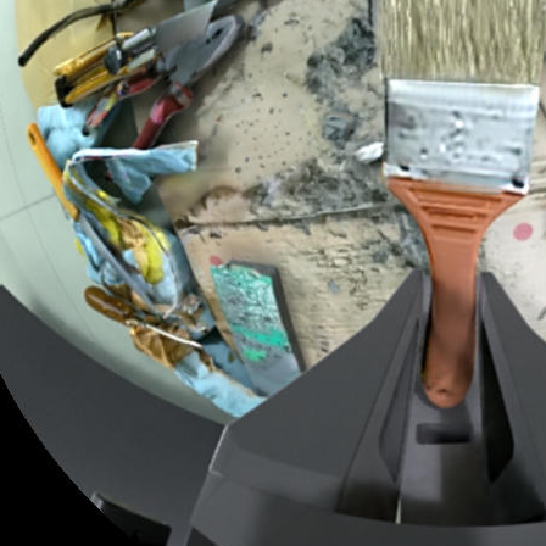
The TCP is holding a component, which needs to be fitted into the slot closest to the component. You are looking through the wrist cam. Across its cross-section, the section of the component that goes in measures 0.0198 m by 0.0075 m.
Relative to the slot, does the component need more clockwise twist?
No.
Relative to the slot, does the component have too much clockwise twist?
Yes.
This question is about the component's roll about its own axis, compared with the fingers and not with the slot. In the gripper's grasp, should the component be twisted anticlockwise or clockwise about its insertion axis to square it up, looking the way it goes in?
Anticlockwise
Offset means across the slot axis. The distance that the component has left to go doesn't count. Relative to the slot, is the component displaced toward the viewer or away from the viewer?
Away from the viewer
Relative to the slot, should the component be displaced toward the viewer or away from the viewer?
Toward the viewer
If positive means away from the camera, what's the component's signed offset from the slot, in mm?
+12.5 mm
